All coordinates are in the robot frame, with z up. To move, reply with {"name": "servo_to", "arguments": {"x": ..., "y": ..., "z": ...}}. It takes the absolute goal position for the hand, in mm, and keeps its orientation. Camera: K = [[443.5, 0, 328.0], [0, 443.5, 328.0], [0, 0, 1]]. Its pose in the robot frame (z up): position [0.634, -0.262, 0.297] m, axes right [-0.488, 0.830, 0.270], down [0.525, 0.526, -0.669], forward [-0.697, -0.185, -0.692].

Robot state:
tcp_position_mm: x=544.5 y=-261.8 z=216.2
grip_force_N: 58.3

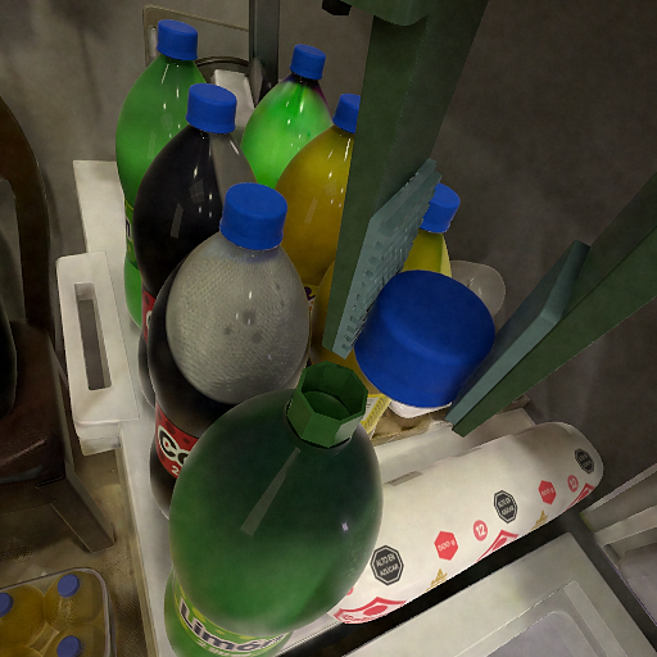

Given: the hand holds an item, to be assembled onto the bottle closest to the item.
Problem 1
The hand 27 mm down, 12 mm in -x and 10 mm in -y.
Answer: {"name": "servo_to", "arguments": {"x": 532.5, "y": -271.8, "z": 189.2}}
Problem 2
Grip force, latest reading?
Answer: 58.3 N
